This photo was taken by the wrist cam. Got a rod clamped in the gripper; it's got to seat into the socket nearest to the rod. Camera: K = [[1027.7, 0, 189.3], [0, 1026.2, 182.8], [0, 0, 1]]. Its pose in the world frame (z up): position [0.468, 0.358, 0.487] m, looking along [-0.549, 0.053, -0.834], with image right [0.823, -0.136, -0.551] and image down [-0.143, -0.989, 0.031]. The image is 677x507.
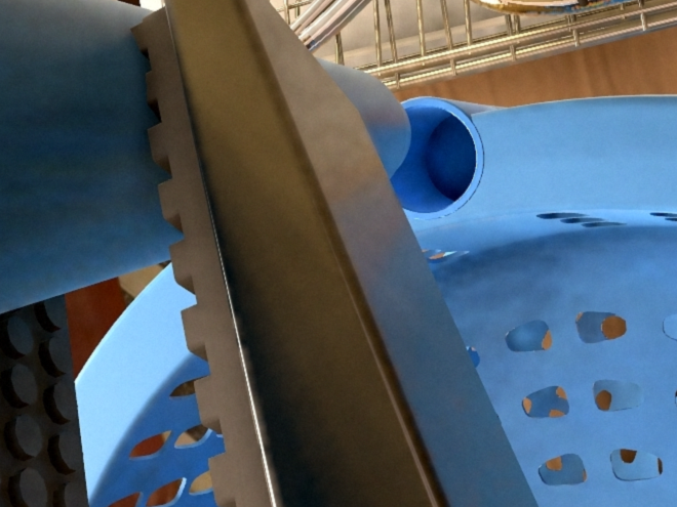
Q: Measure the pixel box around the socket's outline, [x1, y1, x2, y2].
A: [374, 106, 475, 211]

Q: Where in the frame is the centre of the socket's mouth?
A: [423, 158]

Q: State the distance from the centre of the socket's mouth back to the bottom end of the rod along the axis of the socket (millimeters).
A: 16.7 mm

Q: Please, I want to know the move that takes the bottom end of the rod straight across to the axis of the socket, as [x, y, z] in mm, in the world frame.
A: [4.1, -5.1, 0.0]

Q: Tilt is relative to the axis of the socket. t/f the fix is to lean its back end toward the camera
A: false

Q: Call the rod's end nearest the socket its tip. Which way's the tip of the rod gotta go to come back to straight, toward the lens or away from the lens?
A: Toward

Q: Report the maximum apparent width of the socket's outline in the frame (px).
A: 106 px

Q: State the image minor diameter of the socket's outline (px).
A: 101 px

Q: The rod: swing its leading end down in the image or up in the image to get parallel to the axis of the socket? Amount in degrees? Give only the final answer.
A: down, 1 degree

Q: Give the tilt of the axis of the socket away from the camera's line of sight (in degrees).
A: 21 degrees

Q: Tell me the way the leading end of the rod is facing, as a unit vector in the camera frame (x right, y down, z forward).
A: [0.36, -0.05, 0.93]

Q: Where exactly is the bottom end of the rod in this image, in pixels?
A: [361, 134]

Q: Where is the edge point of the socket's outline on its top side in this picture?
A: [423, 105]

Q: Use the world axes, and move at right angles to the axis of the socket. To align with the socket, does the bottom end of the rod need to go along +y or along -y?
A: -y

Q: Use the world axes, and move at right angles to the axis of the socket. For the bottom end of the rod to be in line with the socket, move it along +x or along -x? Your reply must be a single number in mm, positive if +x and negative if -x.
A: 4.1

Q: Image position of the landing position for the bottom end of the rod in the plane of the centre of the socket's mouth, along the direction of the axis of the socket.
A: [398, 135]

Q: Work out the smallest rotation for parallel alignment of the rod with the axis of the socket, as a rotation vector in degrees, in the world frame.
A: [-3, -12, 0]

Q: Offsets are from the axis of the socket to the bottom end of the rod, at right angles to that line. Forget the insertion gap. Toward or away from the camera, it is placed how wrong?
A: Too far away from the camera

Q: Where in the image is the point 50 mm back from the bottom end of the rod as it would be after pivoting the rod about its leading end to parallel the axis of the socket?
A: [205, 131]

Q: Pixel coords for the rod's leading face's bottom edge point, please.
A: [361, 184]

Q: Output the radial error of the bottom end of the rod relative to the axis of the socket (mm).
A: 6.6 mm
